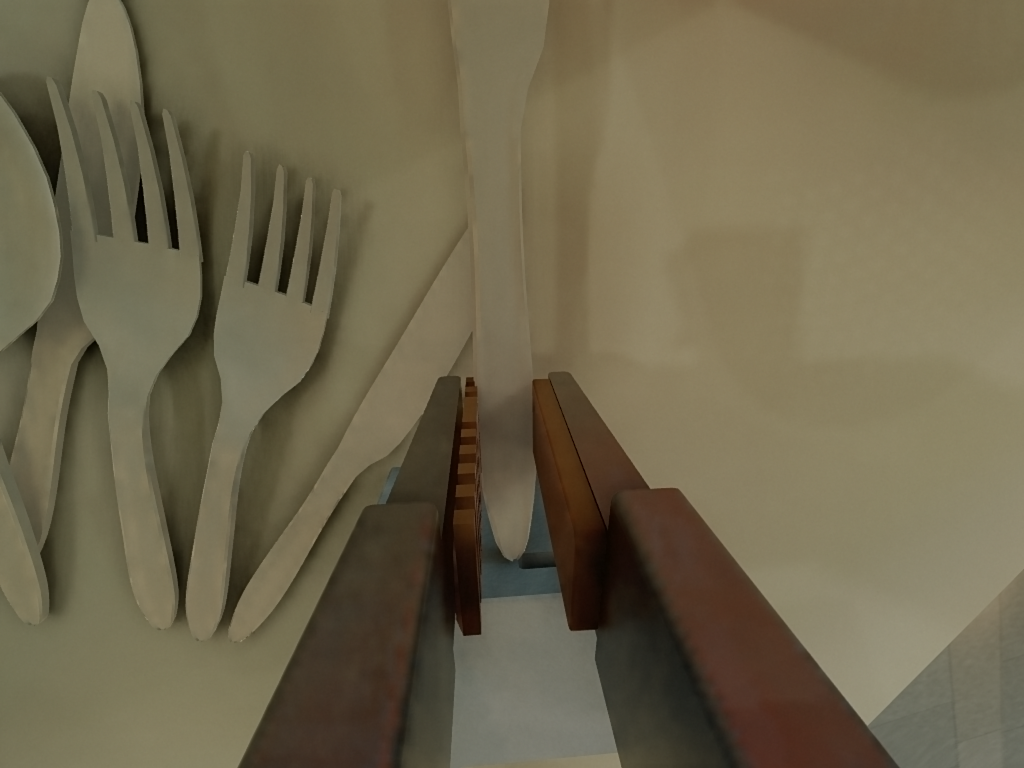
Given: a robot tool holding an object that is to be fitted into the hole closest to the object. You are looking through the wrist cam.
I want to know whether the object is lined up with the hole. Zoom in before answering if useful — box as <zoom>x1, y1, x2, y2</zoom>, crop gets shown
<zoom>390, 410, 600, 620</zoom>
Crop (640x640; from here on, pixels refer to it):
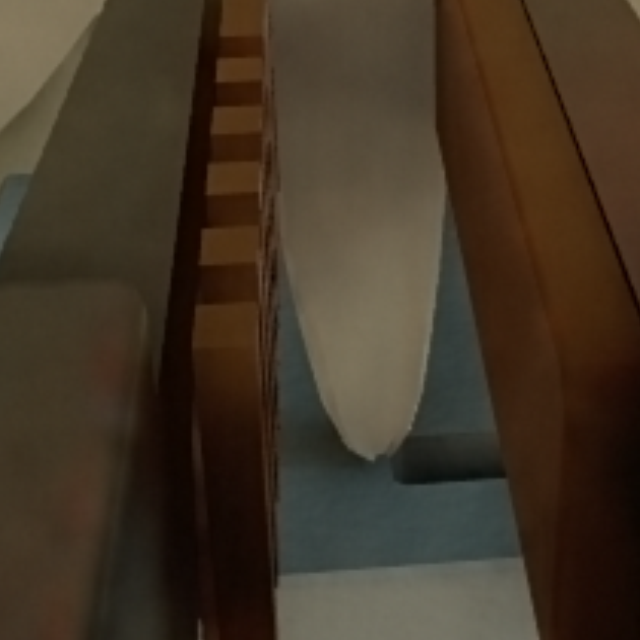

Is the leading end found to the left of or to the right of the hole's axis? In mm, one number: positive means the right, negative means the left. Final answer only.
-7.3

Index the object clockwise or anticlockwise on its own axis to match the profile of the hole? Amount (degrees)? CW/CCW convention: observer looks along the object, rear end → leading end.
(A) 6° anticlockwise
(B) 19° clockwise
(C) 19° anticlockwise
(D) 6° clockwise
B

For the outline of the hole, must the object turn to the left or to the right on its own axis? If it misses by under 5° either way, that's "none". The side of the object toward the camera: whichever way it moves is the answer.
left

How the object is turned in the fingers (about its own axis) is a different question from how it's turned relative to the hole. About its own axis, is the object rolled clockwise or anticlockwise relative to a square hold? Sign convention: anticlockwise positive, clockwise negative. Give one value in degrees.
19
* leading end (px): (374, 446)
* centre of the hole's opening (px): (483, 454)
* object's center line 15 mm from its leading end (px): (364, 256)
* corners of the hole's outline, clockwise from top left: (388, 438), (568, 425), (582, 472), (393, 486)
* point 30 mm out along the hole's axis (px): (481, 52)
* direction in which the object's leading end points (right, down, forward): [0.04, 0.94, 0.34]
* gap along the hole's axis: 0.6 mm
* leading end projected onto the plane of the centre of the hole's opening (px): (374, 452)
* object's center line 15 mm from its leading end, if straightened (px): (366, 257)
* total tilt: 1°
